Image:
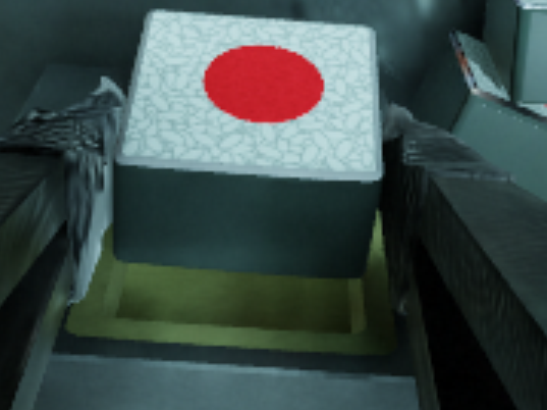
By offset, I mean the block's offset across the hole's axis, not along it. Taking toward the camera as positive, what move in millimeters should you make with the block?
-2 mm

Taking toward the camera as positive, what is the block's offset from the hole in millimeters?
2 mm

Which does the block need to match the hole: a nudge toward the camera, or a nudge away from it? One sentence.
It needs a nudge away from the camera.

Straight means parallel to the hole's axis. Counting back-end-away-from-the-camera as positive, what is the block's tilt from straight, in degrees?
-14 degrees

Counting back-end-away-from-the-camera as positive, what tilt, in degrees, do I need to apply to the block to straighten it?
14 degrees
